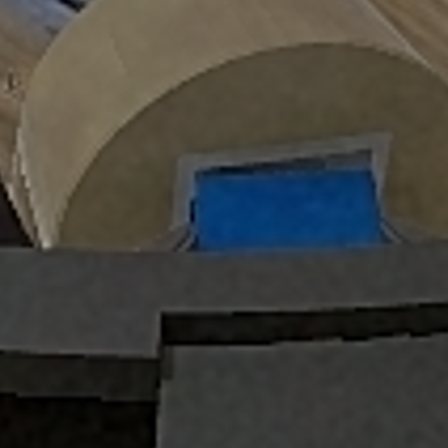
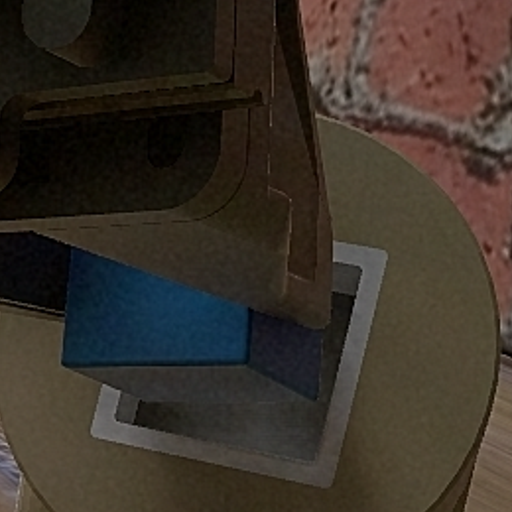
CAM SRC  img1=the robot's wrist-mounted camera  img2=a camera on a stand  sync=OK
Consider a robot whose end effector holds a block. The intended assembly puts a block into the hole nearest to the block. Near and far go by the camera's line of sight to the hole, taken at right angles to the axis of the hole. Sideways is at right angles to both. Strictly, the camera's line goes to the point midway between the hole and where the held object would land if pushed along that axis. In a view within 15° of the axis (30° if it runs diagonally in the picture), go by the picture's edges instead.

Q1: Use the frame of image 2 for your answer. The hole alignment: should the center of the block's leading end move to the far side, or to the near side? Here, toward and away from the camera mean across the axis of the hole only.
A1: Near side

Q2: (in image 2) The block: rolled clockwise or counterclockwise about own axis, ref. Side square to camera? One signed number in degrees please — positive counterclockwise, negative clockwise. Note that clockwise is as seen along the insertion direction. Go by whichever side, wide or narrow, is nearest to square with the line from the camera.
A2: +30
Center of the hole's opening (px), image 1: (276, 232)
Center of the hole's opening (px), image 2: (237, 344)
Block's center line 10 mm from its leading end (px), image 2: (207, 293)
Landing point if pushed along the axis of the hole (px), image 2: (239, 320)

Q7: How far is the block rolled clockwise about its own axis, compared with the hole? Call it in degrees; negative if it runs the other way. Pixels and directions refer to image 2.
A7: -9

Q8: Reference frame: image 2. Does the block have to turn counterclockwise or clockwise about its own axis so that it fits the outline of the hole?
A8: Clockwise

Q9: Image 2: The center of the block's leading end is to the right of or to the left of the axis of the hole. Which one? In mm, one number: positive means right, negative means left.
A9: +1.2

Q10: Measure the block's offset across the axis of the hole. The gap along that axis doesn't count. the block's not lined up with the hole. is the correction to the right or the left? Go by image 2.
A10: to the left
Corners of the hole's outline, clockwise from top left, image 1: (195, 169), (373, 148), (347, 285), (180, 311)

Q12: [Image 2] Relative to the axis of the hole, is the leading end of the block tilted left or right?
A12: Right
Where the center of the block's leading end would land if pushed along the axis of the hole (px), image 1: (275, 215)
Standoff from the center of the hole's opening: 4.6 mm
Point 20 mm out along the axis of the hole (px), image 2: (225, 305)
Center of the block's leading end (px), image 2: (236, 311)
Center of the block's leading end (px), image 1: (286, 233)
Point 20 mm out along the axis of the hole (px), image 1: (324, 316)

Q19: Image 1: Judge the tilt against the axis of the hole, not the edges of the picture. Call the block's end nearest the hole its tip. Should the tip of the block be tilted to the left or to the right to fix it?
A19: The tip should be tilted to the left.

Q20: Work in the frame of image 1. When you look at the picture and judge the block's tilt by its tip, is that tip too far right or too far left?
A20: The tip is too far right.
